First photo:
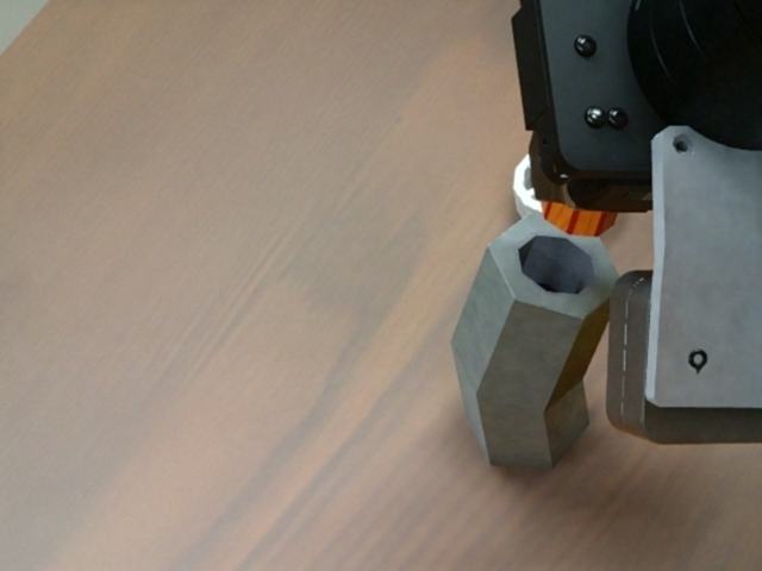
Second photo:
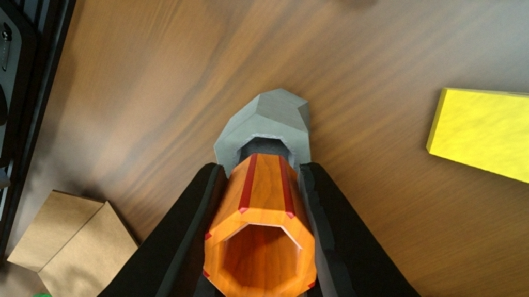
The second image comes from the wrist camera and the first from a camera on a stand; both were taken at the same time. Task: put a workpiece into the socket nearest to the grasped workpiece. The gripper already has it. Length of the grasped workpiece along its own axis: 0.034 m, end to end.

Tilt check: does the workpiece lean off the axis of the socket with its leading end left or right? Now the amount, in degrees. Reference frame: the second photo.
0 degrees

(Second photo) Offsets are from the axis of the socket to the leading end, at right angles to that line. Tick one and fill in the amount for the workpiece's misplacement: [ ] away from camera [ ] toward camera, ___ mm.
Toward camera, 1.9 mm

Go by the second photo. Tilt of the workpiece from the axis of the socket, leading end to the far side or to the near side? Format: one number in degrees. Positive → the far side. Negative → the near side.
6

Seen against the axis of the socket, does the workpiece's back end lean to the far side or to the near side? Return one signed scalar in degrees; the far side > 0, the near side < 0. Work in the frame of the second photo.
-6
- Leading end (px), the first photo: (575, 213)
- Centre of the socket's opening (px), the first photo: (556, 264)
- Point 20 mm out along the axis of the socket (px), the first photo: (576, 217)
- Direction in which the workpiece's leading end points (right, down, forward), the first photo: [-0.22, 0.75, 0.63]
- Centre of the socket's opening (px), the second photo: (264, 164)
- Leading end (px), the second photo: (264, 186)
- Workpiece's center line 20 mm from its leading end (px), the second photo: (263, 220)
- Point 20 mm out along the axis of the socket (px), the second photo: (263, 191)
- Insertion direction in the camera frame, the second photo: [0.02, -0.36, 0.93]
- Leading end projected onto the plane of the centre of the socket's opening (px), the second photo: (265, 160)
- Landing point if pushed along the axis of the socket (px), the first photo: (556, 259)

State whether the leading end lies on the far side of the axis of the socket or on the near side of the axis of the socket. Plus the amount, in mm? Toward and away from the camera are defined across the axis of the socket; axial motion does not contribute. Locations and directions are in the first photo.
1.9 mm to the far side

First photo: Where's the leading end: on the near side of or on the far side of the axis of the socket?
Far side
